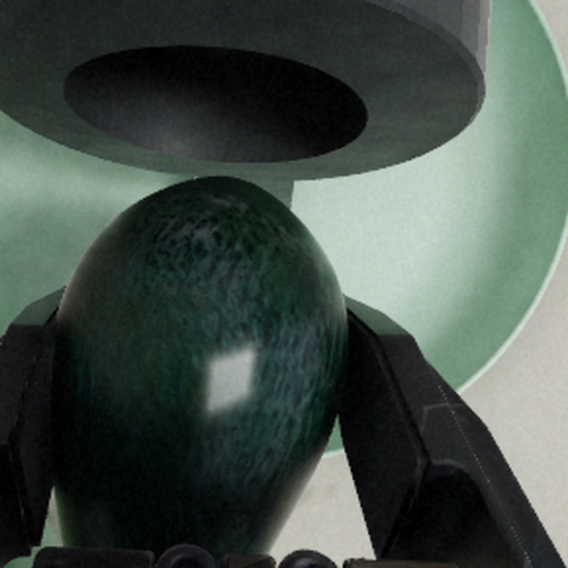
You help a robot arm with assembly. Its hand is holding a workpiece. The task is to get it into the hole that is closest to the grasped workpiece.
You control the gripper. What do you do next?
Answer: Tilt the workpiece's rear end 6° to the right, pivoting on its leading end. Move the workpiece 5.8 mm to the left and 6.4 mm toward the viewer. Then guide it straight in.
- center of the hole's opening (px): [211, 118]
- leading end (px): [233, 180]
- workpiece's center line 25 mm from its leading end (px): [208, 297]
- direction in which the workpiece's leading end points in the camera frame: [0.22, -0.97, 0.08]
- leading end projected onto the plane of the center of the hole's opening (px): [239, 132]
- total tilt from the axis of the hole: 6°
